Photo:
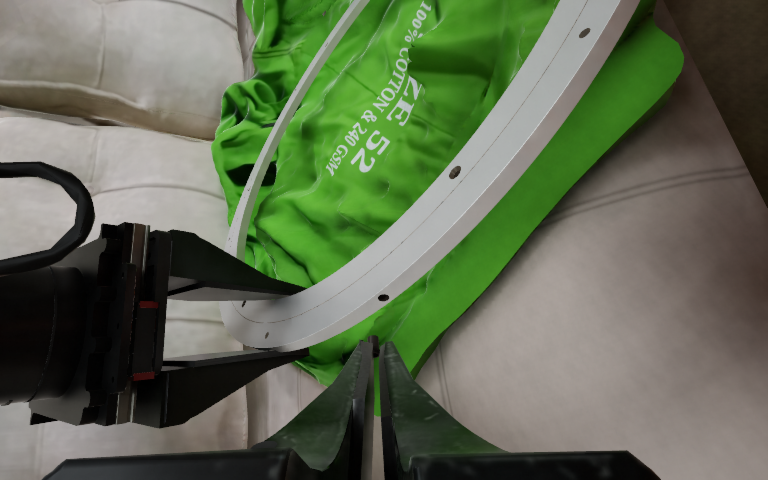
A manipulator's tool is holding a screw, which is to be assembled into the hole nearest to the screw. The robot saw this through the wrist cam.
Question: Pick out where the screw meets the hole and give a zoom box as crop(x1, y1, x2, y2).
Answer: crop(310, 290, 410, 390)
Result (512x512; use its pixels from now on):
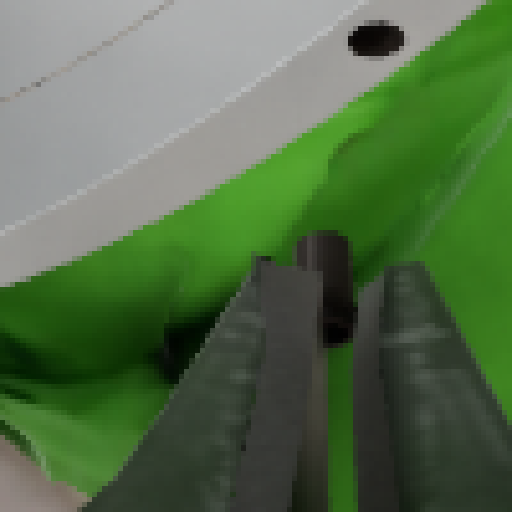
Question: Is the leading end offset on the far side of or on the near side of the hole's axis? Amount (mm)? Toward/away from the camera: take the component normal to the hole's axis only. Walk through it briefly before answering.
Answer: Leading end at (322, 247), hole at (376, 40)
Gap along the axis ≈ 13.8 mm
Pushed straight in, it lands at (312, 92)
Its miss has a component of 46.9 px to the far side
Scale that way ≈ 7.92 px/mm
Offset = 46.9 / 7.92 = 5.9 mm
=> Far side, 5.9 mm
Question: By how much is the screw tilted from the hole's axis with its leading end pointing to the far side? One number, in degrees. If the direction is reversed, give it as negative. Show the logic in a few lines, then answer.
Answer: Leading end at (322, 247)
10 mm back along its center line: (330, 372)
If it were straight, that would be at (330, 372)
The difference has a component of 0.3 px to the far side
At about 7.28 px/mm, that's 0.3 / 7.28 = 0.0 mm
Its tail end leans asin(0.0 / 10) = 0° that way
=> 0
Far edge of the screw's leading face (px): (324, 262)
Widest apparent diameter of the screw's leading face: 57 px
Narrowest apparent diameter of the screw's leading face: 31 px
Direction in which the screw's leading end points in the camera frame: [-0.07, -0.70, 0.71]
